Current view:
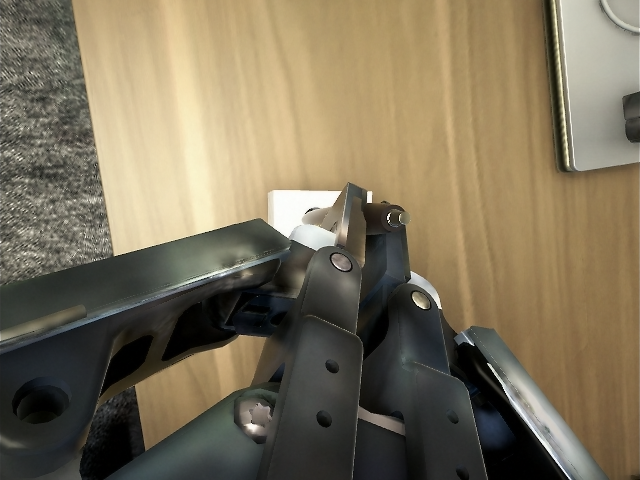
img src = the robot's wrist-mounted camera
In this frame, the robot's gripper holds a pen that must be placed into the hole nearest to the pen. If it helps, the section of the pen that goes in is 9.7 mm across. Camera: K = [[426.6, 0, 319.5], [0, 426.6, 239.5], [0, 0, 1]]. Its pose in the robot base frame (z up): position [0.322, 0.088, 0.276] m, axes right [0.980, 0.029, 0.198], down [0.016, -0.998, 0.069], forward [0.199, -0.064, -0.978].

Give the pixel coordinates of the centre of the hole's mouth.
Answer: (315, 220)

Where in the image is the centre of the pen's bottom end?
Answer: (306, 219)

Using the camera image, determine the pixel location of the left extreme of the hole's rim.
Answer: (303, 220)

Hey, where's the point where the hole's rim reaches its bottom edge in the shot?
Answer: (315, 233)

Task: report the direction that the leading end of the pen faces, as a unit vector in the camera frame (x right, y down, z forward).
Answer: [-0.20, -0.04, 0.98]

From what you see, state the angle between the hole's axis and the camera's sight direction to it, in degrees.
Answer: 11 deg

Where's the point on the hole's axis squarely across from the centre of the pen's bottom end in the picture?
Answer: (316, 220)

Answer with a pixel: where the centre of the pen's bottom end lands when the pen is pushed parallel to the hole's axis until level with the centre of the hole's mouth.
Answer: (305, 219)

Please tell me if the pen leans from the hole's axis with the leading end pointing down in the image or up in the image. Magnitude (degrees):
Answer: Down, 1 deg

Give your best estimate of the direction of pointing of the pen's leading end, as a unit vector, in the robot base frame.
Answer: [0.00, -0.03, -1.00]

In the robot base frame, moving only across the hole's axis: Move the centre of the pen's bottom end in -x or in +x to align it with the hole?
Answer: +x

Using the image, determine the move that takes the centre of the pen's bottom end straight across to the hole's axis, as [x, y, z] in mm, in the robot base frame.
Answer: [5.9, 0.0, 0.0]

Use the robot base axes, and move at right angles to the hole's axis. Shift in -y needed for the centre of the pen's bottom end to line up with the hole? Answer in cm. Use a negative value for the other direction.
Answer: 0.0

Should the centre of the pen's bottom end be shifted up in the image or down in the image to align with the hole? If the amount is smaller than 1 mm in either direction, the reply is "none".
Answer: none

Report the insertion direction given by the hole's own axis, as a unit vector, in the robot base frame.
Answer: [0.00, 0.00, -1.00]
